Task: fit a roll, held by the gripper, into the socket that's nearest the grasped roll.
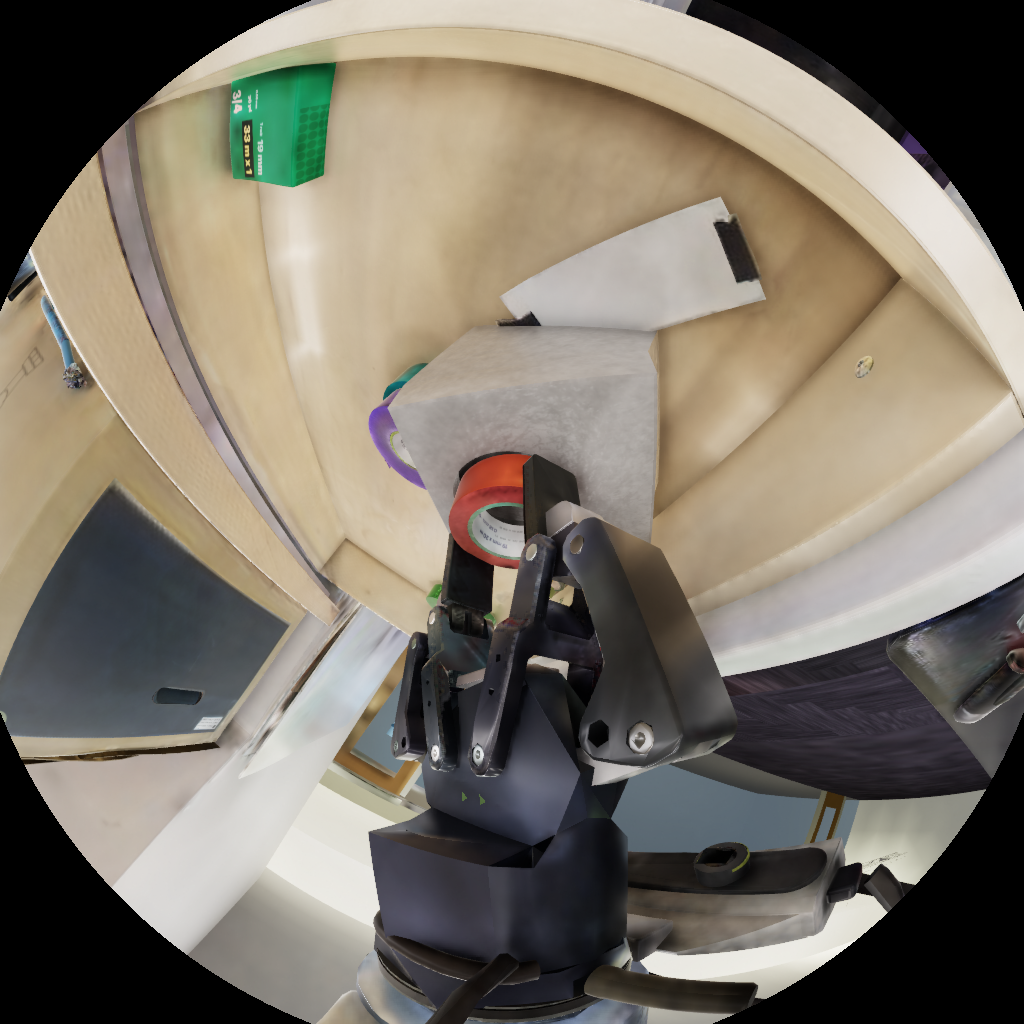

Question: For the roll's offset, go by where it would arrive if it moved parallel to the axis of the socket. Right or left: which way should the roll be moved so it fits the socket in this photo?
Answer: left
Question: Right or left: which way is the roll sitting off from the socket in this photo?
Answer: right
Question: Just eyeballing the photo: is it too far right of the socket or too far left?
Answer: It's too far right.
